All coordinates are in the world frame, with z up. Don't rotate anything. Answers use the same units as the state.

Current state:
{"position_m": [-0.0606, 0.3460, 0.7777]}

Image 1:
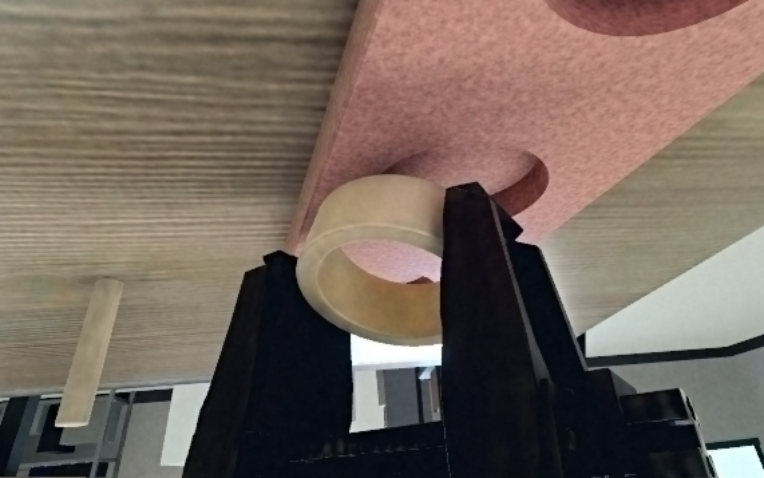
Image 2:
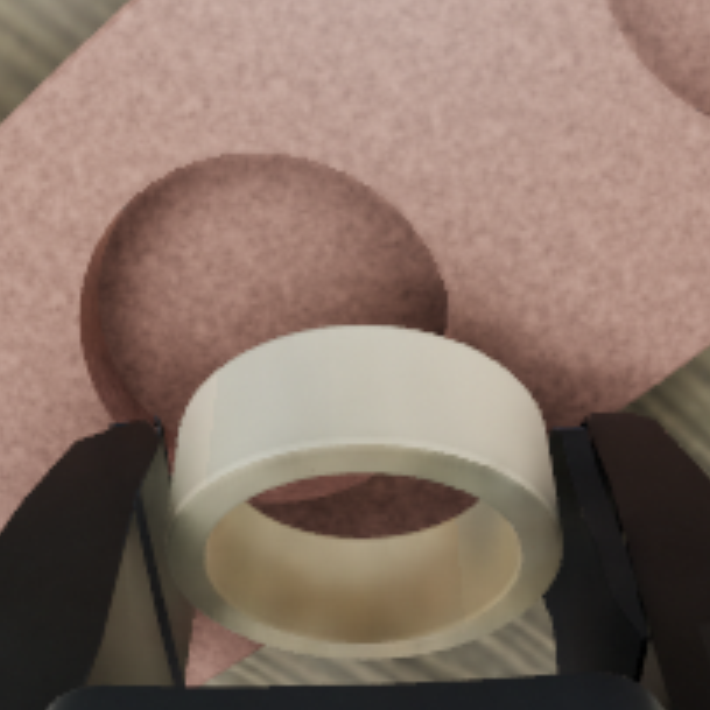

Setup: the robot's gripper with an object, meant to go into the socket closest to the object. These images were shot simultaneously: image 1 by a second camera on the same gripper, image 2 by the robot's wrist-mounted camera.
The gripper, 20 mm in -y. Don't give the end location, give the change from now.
[0.0000, -0.0200, 0.0000]
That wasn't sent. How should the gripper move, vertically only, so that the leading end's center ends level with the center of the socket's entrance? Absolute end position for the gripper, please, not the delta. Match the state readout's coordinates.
[-0.0606, 0.3460, 0.7660]
